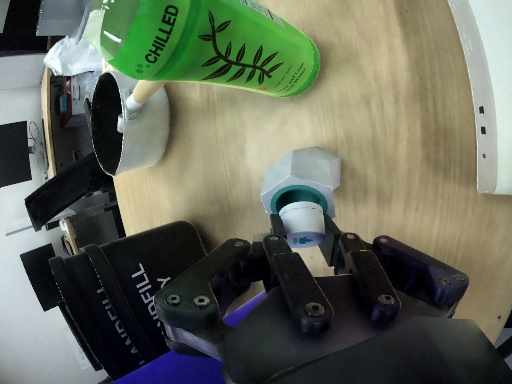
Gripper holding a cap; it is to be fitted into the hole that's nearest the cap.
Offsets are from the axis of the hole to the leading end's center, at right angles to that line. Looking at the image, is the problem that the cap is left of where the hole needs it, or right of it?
It's right of it.

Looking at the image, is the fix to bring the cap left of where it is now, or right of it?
The fix is to bring it left.

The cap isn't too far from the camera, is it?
No, it isn't.

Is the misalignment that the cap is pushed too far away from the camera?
No

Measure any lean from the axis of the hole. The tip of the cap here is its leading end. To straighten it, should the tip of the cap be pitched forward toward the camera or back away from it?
The tip should be pitched back away from the camera.

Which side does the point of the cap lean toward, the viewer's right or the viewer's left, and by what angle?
The viewer's left, 7°

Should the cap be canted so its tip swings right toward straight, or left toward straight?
Right
